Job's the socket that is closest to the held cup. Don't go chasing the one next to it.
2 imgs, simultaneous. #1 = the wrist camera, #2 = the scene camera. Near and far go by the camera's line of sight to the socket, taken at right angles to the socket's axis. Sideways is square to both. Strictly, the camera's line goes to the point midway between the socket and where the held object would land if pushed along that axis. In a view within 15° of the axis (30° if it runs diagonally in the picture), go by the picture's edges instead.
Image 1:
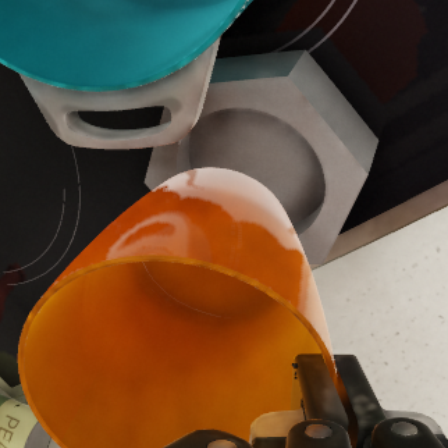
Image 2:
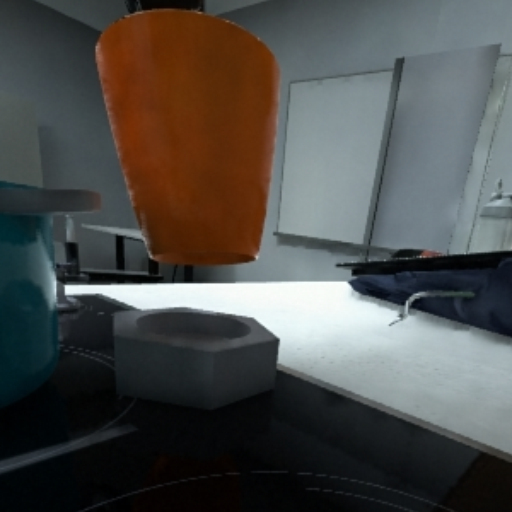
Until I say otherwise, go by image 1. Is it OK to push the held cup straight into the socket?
No. Swing the held cup's back end 8.0° left and 11.3° away from the camera, pivoting on its leading end. Move the held cup 3.8 mm towards the camera. Then slide it straight in.
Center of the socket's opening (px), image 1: (248, 179)
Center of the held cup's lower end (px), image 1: (215, 236)
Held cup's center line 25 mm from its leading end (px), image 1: (204, 276)
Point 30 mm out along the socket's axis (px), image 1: (221, 224)
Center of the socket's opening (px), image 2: (195, 324)
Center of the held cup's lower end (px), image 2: (205, 259)
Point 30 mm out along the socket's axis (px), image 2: (197, 264)
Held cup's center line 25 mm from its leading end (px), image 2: (201, 204)
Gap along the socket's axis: 32.6 mm
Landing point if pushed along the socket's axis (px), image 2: (202, 325)
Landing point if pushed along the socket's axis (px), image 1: (245, 187)
